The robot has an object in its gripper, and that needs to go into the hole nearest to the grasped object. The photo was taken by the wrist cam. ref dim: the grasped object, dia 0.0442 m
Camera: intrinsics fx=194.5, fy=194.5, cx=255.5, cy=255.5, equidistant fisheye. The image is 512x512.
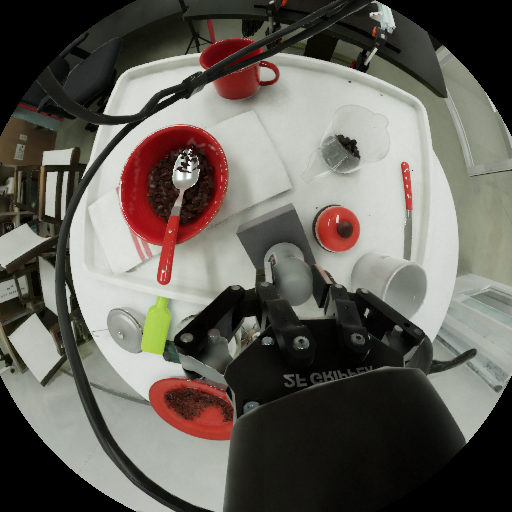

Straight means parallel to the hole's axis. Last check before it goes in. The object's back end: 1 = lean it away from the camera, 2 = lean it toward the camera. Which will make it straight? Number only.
1

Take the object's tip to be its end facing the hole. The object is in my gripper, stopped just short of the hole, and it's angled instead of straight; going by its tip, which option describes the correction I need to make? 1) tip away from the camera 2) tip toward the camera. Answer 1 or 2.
2

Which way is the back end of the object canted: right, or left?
It's canted right.
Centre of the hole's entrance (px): (284, 260)
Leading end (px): (284, 261)
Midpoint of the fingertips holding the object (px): (290, 273)
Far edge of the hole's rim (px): (287, 277)
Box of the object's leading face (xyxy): [263, 242, 303, 280]
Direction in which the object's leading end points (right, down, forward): [0.00, -0.31, 0.95]
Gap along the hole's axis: 6.5 mm
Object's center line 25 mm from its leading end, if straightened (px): (286, 274)
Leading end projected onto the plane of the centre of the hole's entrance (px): (283, 259)
